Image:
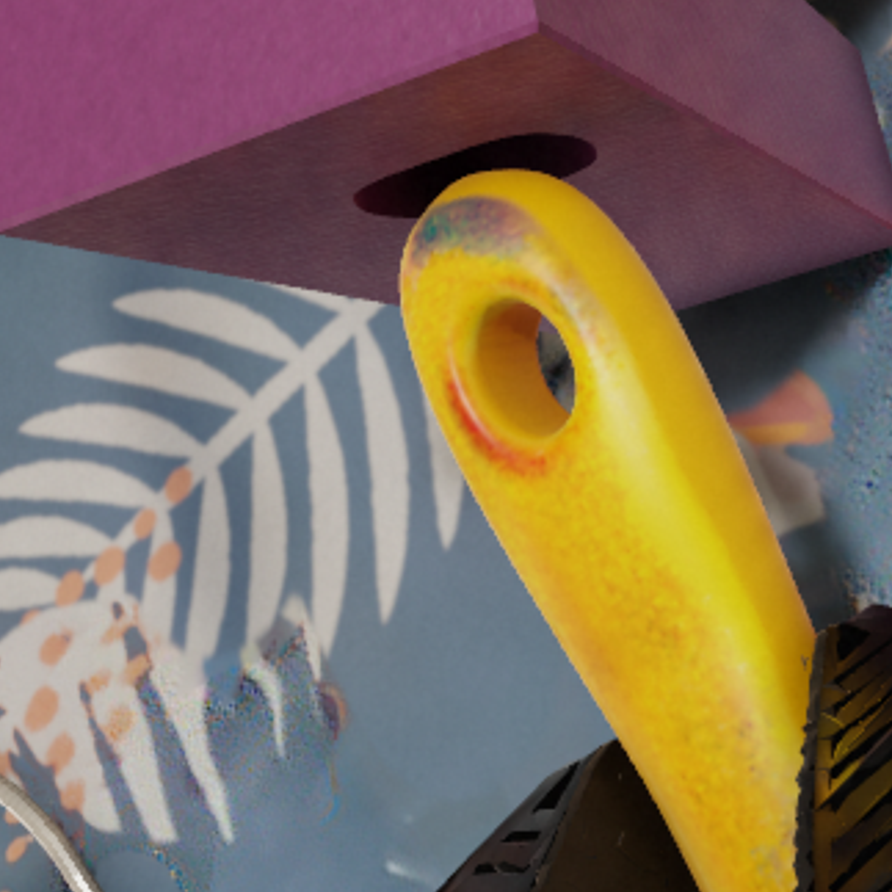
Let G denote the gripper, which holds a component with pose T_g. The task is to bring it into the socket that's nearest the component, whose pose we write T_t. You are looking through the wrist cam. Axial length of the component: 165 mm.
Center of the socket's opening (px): [476, 178]
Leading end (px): [461, 179]
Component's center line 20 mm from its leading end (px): [577, 410]
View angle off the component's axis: 73°
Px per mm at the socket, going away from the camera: 3.3
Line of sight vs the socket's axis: 74°
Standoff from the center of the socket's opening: 3 mm
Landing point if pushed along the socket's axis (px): [454, 145]
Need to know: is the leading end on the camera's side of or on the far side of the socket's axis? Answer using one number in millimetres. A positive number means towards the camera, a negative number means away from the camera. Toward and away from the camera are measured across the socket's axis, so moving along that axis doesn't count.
+10
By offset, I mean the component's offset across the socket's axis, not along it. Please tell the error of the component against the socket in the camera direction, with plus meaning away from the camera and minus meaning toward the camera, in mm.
-10 mm
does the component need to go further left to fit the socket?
no
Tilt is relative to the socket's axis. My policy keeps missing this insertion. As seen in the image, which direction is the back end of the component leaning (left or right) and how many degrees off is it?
Right, 15 degrees
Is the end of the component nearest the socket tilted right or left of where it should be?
left
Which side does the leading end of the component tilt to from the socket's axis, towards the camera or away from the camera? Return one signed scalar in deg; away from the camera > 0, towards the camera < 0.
+1
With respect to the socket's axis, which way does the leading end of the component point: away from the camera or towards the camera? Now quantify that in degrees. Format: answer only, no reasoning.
1° away
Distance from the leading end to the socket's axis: 10 mm
